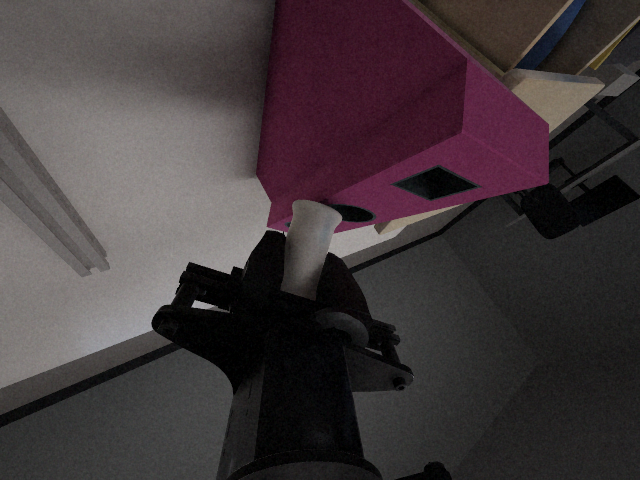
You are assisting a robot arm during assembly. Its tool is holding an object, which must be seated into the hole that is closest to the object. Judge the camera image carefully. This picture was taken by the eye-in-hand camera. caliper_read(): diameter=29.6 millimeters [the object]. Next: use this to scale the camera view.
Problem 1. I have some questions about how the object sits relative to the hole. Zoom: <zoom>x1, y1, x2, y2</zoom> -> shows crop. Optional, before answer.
<zoom>210, 150, 400, 340</zoom>
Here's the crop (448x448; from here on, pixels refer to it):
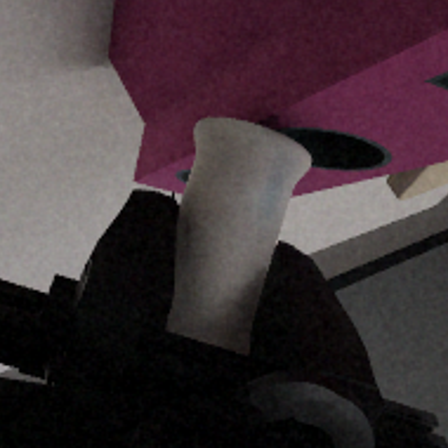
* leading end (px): (254, 142)
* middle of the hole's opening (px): (324, 151)
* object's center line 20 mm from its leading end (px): (229, 219)
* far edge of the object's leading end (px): (254, 159)
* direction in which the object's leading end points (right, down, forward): [0.29, -0.94, 0.19]
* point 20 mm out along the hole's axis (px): (313, 227)
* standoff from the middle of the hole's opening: 3 mm
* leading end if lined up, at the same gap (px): (323, 161)
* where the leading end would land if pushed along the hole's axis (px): (256, 131)
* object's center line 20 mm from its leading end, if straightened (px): (240, 221)
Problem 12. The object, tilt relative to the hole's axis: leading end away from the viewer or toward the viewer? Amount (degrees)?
1° away
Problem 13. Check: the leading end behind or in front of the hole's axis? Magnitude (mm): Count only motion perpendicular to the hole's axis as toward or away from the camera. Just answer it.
7 mm in front
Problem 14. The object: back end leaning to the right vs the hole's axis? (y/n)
no
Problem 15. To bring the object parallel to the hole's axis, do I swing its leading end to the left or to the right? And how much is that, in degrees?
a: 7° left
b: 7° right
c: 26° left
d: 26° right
a
